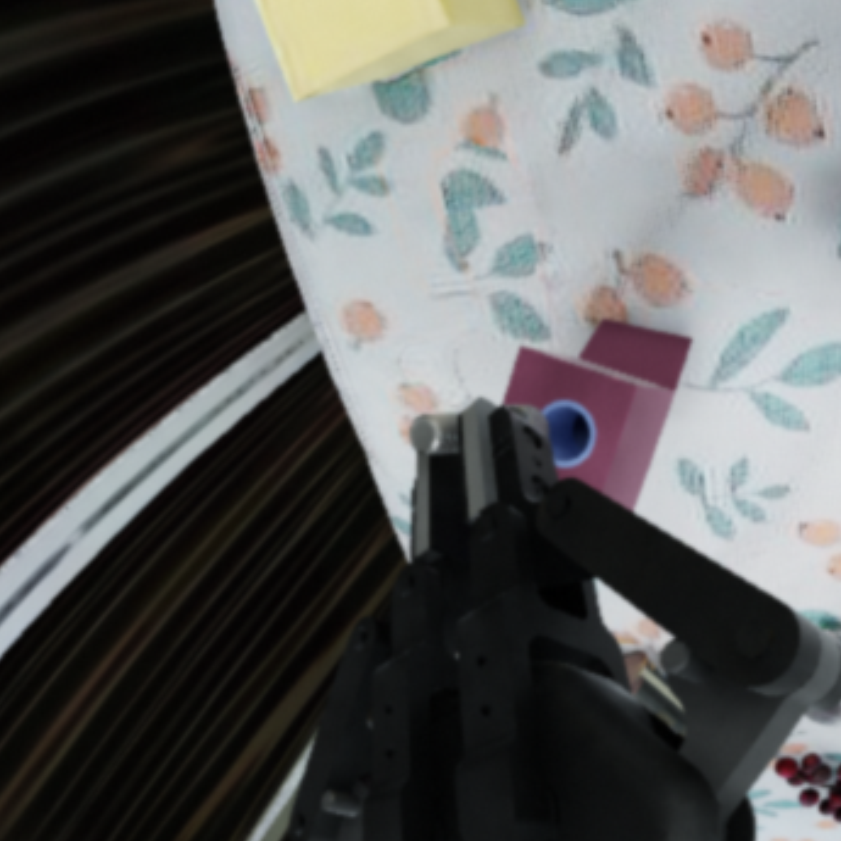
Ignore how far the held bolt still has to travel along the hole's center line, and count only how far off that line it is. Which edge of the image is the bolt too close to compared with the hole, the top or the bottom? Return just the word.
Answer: top
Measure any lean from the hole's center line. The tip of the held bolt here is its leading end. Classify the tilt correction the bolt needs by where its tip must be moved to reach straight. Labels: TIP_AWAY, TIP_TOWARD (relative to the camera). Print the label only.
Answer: TIP_AWAY
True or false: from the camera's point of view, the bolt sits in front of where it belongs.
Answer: False
